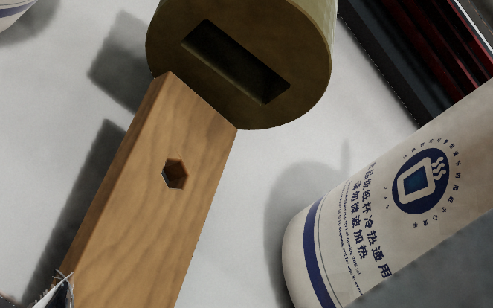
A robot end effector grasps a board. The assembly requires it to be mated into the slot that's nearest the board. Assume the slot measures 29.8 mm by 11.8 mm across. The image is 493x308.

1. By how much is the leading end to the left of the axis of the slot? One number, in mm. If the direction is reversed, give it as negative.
7.1
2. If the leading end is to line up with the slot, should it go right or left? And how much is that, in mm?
right, 7.1 mm
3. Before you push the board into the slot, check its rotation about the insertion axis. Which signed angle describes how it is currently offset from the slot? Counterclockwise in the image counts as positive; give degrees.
-7°
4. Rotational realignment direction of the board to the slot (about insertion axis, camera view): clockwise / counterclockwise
counterclockwise
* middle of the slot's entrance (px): (235, 64)
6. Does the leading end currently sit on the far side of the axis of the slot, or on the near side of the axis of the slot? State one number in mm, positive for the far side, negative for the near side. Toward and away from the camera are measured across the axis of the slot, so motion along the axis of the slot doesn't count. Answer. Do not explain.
10.0
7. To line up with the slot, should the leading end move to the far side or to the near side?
near side
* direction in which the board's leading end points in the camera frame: [0.30, -0.77, 0.57]
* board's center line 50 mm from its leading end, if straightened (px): (146, 266)
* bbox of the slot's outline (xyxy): [178, 17, 292, 107]
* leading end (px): (196, 104)
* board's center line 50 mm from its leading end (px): (124, 273)
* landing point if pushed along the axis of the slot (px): (202, 84)
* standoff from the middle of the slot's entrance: 8.3 mm
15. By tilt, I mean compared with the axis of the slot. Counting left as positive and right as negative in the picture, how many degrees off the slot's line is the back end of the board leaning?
5°
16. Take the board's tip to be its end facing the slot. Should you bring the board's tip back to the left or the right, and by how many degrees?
The left, 5°
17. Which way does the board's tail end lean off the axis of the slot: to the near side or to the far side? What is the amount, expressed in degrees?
far side, 8°
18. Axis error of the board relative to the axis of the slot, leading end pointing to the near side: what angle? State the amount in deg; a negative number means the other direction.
8
